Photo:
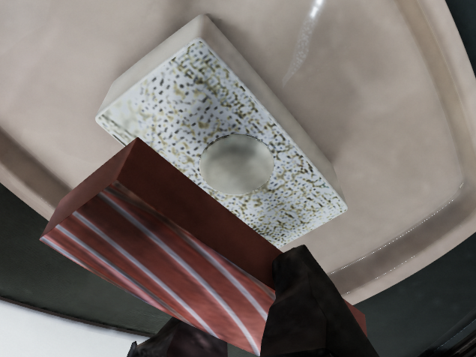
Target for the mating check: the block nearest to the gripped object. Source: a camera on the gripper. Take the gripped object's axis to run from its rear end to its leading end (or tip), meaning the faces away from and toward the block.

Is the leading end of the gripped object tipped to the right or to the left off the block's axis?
right
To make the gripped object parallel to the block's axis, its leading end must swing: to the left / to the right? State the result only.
left
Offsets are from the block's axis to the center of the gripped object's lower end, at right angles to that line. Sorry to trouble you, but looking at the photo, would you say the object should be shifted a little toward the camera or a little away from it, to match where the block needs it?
toward
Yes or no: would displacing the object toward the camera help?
Yes
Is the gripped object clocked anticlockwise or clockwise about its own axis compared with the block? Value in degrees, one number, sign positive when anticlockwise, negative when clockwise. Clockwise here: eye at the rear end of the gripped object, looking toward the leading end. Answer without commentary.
3
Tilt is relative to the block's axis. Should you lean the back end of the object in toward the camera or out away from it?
toward
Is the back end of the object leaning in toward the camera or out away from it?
away
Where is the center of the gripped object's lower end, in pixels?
[238, 271]
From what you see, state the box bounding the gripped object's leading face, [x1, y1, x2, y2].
[60, 134, 365, 338]
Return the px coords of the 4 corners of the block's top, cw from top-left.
[92, 121], [200, 32], [350, 212], [256, 261]
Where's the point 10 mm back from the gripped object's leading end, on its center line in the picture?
[236, 312]
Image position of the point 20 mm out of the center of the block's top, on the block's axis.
[237, 224]
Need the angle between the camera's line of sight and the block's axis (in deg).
39°
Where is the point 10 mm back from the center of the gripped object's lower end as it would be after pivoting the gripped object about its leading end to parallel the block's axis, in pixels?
[241, 310]
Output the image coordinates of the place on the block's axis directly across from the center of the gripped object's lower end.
[239, 265]
